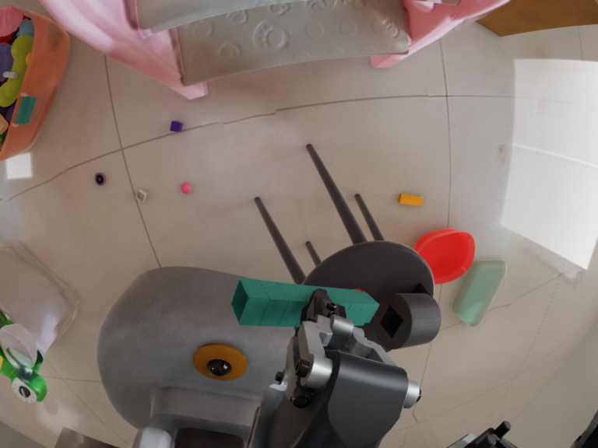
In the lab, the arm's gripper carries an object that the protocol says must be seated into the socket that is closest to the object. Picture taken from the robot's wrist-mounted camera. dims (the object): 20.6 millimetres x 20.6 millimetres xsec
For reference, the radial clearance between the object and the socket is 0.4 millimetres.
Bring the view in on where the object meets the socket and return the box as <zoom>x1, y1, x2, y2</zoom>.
<zoom>320, 250, 430, 360</zoom>
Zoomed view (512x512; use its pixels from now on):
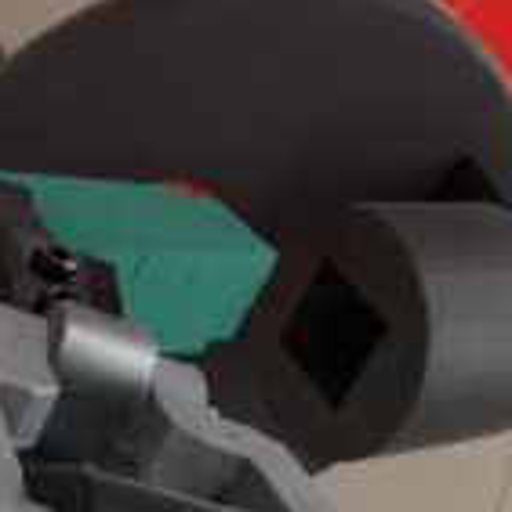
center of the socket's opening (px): (330, 333)
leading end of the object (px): (223, 268)
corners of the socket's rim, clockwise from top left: (325, 255), (388, 325), (335, 412), (278, 340)
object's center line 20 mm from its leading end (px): (143, 267)
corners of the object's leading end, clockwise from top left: (216, 196), (280, 255), (230, 341), (170, 280)
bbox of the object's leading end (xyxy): [170, 196, 280, 341]
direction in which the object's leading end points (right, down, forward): [0.82, 0.21, 0.53]
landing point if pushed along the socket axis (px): (330, 265)
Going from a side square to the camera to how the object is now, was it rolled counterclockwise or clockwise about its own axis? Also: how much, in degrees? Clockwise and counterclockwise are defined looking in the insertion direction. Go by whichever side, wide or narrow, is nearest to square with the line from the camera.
clockwise, 35°
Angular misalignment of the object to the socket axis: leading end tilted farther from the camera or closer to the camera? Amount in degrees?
farther, 9°
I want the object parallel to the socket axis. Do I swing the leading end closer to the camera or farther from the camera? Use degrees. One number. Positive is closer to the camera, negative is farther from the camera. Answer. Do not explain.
9
